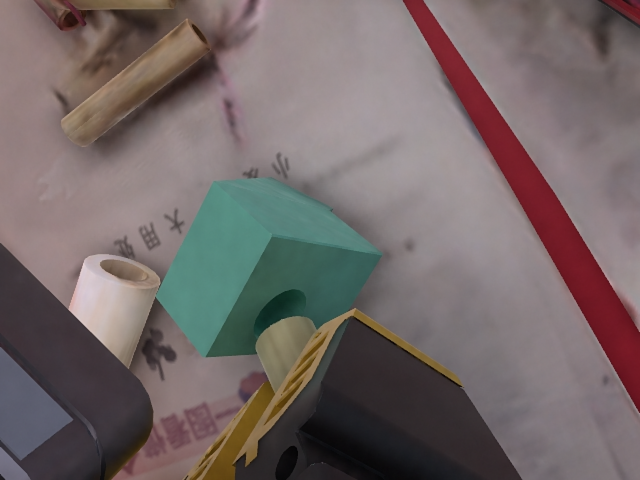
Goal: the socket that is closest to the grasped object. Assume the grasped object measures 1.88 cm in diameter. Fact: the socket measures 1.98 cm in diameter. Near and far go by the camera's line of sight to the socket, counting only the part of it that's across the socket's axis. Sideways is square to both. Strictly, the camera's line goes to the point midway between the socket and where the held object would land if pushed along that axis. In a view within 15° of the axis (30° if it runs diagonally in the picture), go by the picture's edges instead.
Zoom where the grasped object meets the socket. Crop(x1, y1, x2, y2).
crop(200, 230, 330, 360)
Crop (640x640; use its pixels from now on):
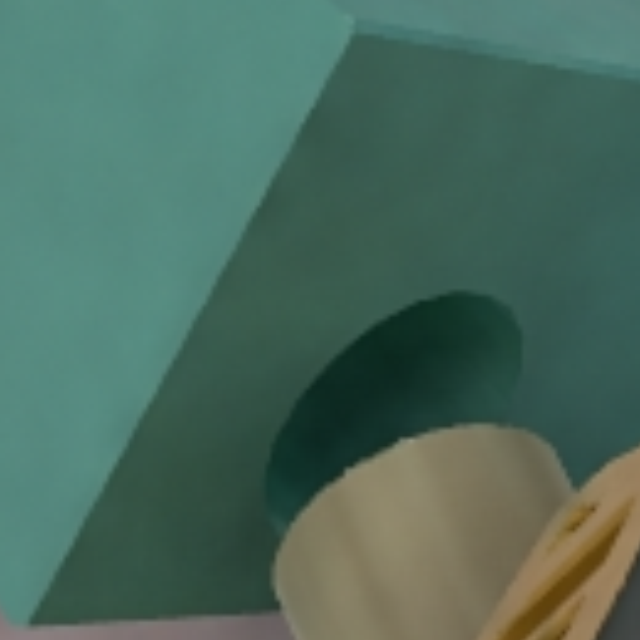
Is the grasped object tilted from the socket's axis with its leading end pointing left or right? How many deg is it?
right, 15 deg
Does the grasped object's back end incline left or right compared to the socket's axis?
left
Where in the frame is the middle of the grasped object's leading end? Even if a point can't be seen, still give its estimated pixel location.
[416, 520]
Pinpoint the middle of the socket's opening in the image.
[396, 421]
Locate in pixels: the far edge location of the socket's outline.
[452, 482]
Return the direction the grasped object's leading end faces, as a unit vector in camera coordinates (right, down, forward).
[-0.41, -0.68, 0.60]
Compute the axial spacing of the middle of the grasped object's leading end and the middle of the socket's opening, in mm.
6 mm
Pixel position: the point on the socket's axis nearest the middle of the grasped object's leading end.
[457, 485]
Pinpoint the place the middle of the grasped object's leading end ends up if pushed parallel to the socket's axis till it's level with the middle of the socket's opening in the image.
[355, 455]
